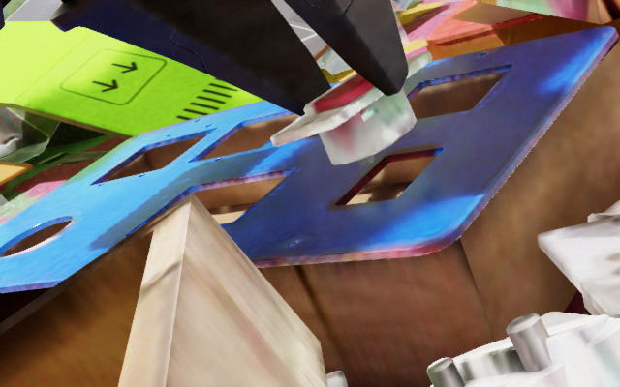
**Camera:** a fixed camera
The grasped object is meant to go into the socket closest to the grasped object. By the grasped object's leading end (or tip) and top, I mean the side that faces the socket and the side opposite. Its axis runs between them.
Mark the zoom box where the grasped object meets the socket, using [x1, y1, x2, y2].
[280, 60, 480, 260]
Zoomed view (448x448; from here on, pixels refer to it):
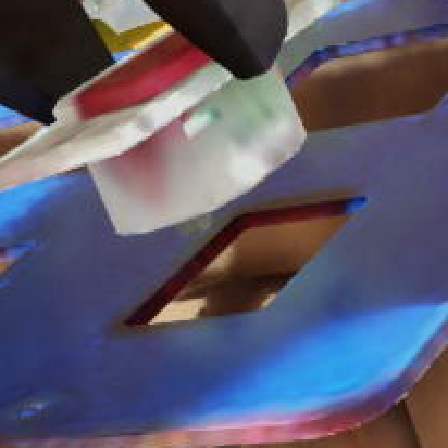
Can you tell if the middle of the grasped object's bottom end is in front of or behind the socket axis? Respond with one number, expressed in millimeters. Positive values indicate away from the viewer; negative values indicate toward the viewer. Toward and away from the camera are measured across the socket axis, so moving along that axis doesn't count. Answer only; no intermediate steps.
6.1
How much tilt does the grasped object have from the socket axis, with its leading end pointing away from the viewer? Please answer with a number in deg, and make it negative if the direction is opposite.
-6
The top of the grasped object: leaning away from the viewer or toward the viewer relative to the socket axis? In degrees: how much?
6° away
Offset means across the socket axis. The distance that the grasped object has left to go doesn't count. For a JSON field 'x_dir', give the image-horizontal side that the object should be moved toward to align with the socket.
right
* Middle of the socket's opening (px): [249, 260]
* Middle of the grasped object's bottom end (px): [224, 209]
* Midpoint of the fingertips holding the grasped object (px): [170, 96]
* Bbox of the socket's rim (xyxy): [120, 195, 373, 328]
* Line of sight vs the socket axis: 72°
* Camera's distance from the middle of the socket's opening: 28.8 cm
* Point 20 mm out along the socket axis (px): [196, 113]
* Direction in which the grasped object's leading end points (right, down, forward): [0.41, 0.89, 0.19]
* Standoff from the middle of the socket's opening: 5.6 mm
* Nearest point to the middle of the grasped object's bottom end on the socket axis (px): [235, 220]
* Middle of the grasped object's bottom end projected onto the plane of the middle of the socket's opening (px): [238, 248]
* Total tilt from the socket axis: 7°
